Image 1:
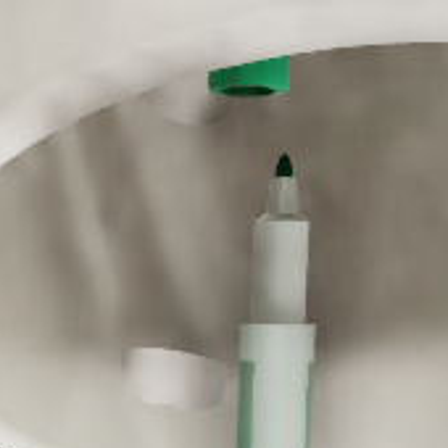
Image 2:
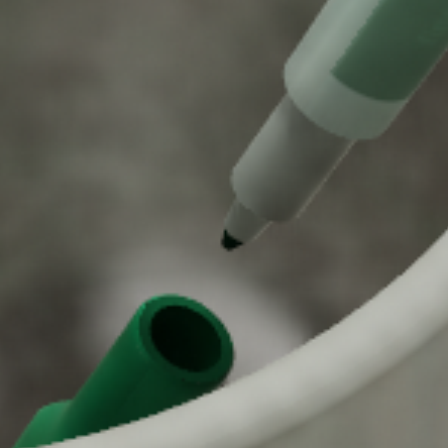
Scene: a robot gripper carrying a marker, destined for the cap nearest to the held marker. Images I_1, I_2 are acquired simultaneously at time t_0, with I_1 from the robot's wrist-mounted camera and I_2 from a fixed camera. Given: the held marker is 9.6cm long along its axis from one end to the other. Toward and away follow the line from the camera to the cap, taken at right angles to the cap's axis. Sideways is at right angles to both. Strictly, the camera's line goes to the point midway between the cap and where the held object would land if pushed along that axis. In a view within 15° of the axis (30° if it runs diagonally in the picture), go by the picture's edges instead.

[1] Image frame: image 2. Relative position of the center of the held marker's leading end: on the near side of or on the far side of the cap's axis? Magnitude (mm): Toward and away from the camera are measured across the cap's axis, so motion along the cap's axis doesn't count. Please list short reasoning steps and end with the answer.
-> Image 2: leading end at (225, 247), cap at (185, 338)
Image 1: leading end at (284, 153), cap at (247, 91)
Let g be the gap along the axis, d the offset away from image 2's camera, and s the offset to the right in image 2
s ≈ -2.0 mm
In image 2 it looks 8.7 mm out along the axis: 0.68 g + 0.73 d + 0.01 s = 8.7
In image 1 it looks 7.5 mm out along the axis: 0.99 g + 0.09 d + 0.12 s = 7.5
Solving: g = 7.4 mm, d = 5.1 mm
Answer: 5.1 mm to the far side
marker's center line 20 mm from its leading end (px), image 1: (278, 311)
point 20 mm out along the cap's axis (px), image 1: (239, 253)
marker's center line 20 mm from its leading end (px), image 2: (328, 105)
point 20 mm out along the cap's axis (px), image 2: (283, 207)
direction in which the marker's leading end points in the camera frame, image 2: [-0.37, 0.65, 0.66]
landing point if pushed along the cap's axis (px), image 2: (192, 293)
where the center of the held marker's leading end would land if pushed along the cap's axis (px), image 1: (288, 93)
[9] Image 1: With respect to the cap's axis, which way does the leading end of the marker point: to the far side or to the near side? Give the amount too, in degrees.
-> 1° to the near side
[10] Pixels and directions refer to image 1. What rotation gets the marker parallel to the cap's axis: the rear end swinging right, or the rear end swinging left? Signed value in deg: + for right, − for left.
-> -1
